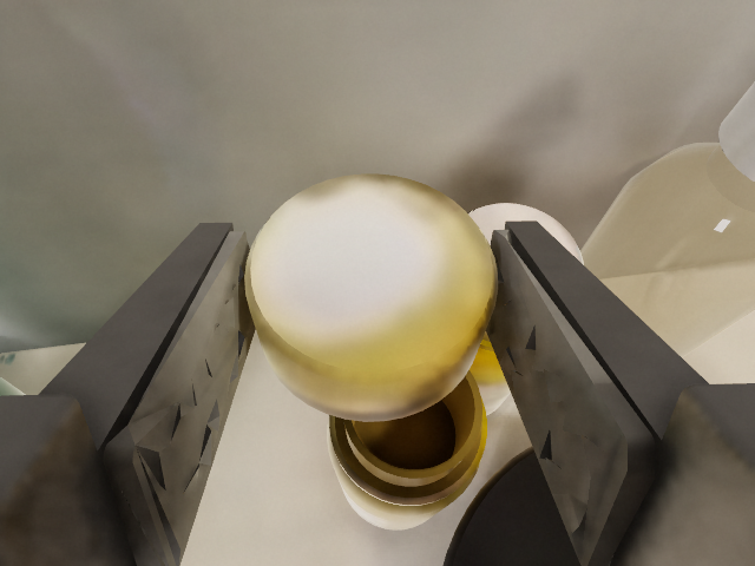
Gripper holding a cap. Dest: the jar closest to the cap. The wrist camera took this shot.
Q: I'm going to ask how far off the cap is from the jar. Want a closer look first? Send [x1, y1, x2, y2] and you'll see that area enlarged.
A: [150, 180, 530, 560]
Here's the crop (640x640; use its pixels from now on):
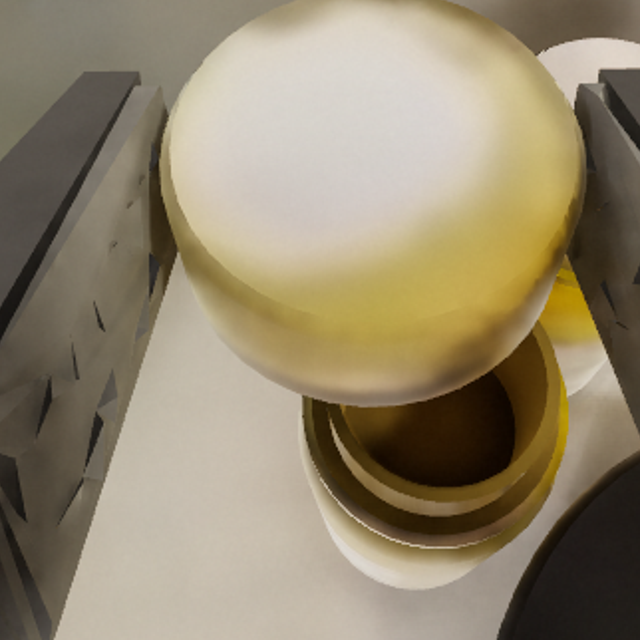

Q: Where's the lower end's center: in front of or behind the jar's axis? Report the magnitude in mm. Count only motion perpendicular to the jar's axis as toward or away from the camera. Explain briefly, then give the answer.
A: Lower end at (371, 230), jar at (442, 376)
Gap along the axis ≈ 25.9 mm
Pushed straight on, it lands at (372, 328)
Its miss has a component of 38.5 px away from the viewer
Scale that way ≈ 8.67 px/mm
Offset = 38.5 / 8.67 = 4.4 mm
Answer: 4.4 mm behind

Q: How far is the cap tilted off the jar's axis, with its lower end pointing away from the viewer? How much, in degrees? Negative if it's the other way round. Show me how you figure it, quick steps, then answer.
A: If it were straight, the cap would be seen about 26° from end-on
It's seen about 29° from end-on
Its top leans 29 - 26 = 3° away from the viewer, so its lower end points toward the viewer
Answer: -3

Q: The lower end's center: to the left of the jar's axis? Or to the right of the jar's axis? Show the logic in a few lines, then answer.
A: Lower end at (371, 230), jar at (442, 376)
Gap along the axis ≈ 25.9 mm
Pushed straight on, it lands at (372, 328)
Its miss has a component of 75.2 px to the left
Scale that way ≈ 8.91 px/mm
Offset = 75.2 / 8.91 = 8.4 mm
Answer: left

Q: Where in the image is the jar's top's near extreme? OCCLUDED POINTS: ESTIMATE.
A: (430, 502)

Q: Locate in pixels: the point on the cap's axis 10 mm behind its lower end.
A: (374, 166)

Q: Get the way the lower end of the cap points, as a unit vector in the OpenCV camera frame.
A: [-0.03, 0.55, 0.84]
